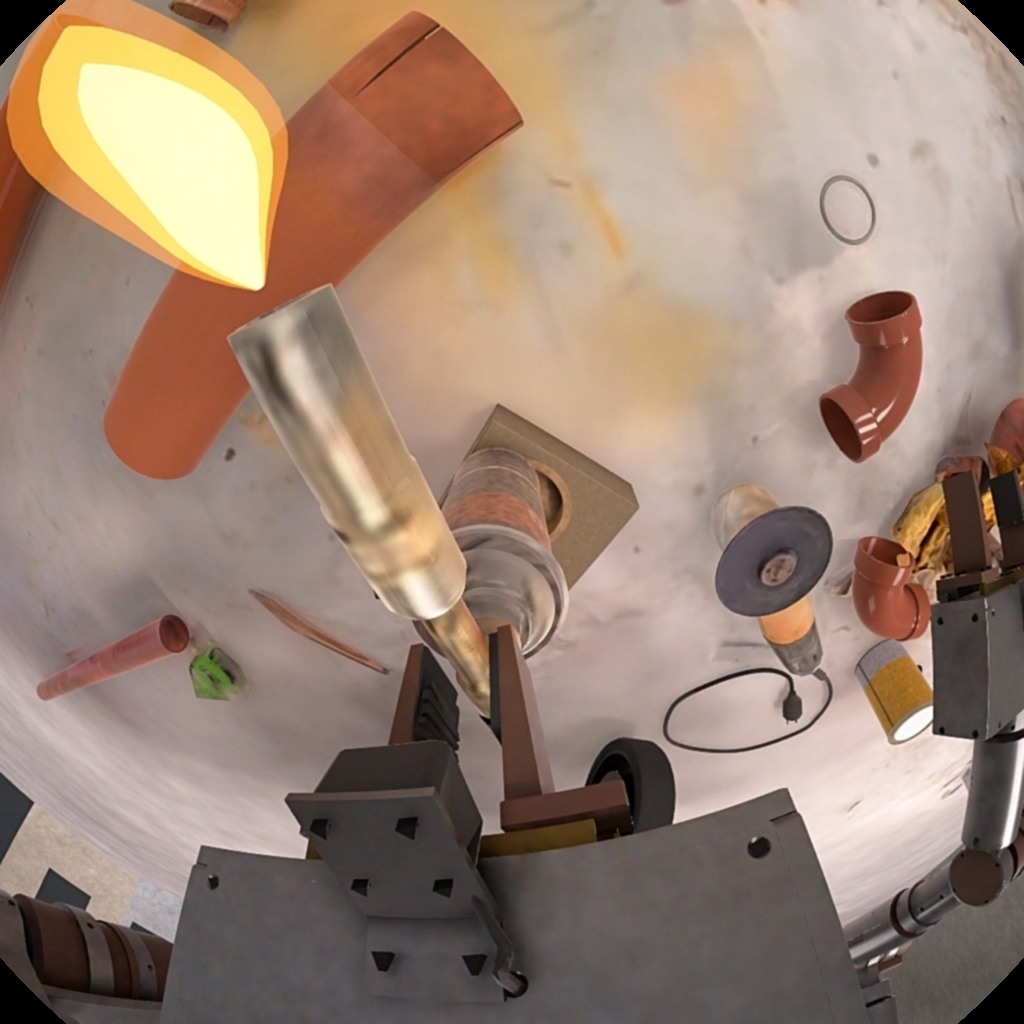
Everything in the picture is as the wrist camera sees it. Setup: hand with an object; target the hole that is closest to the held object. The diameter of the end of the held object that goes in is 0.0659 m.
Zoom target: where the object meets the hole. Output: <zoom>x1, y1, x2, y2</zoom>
<zoom>310, 330, 820, 840</zoom>
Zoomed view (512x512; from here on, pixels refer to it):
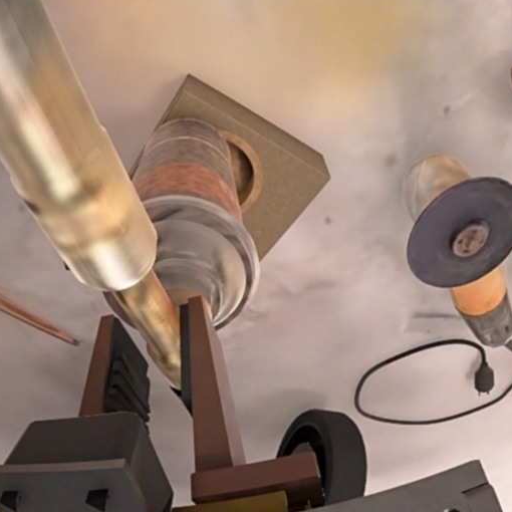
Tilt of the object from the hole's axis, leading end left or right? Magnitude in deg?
left, 2°
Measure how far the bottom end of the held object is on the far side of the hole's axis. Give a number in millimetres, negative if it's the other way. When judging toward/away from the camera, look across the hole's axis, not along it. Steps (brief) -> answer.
Leading end at [186, 160], hole at [209, 178]
Gap along the axis ≈ 5.8 mm
Pushed straight in, it lands at [187, 157]
Its miss has a component of 17.3 px toward the camera
Scale that way ≈ 1.15 px/mm
Offset = 17.3 / 1.15 = 15.0 mm
Answer: -15.0
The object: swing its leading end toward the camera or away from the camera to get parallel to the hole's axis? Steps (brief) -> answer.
If it were straight, the object would be seen about 27° from end-on
It's seen about 17° from end-on
Its tail end leans 27 - 17 = 10° toward the camera, so its leading end points away from the camera
Answer: toward
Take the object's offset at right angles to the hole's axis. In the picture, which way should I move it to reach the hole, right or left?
right
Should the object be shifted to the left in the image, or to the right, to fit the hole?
It should be shifted to the right.
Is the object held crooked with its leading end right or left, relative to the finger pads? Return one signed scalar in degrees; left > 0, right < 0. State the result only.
1
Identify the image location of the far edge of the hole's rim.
[202, 215]
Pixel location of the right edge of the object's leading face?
[230, 166]
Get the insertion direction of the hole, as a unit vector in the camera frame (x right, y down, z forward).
[0.06, -0.49, 0.87]
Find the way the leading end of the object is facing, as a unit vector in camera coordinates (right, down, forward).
[0.00, -0.33, 0.94]
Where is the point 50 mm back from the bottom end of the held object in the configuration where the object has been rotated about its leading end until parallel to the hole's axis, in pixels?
[179, 194]
